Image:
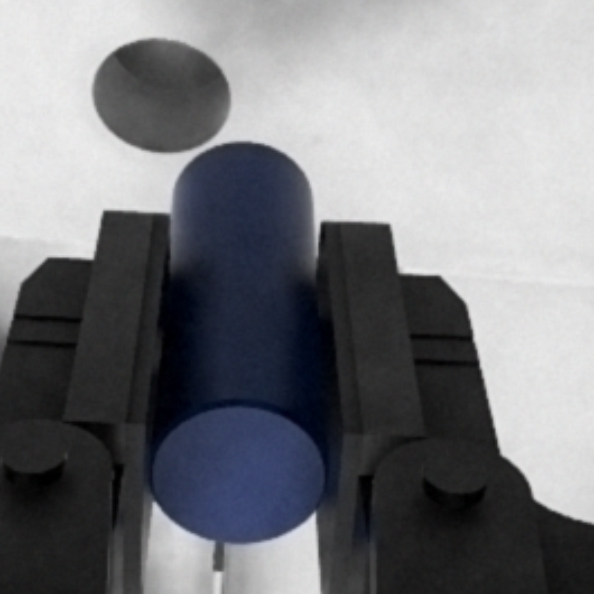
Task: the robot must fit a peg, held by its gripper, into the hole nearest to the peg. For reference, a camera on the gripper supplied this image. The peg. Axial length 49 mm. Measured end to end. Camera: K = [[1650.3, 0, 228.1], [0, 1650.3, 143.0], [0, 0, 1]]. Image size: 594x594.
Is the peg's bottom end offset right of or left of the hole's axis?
Right
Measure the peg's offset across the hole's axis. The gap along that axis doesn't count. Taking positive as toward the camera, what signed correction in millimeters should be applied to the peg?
+1 mm
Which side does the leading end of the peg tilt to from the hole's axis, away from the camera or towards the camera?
Away
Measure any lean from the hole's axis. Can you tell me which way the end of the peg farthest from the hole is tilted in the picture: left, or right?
Right
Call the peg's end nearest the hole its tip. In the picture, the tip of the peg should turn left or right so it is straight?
right
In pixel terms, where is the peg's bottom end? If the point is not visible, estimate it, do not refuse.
[242, 202]
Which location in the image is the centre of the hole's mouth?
[161, 97]
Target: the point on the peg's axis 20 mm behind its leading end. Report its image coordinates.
[241, 297]
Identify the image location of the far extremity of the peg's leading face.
[232, 262]
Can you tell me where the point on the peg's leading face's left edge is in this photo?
[172, 193]
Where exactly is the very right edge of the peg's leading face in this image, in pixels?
[312, 211]
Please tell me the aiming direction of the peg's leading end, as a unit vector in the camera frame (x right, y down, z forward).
[0.01, -0.46, 0.89]
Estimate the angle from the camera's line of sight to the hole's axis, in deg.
36
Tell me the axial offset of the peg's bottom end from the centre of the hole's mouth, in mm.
16
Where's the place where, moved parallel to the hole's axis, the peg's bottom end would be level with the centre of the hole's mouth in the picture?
[252, 118]
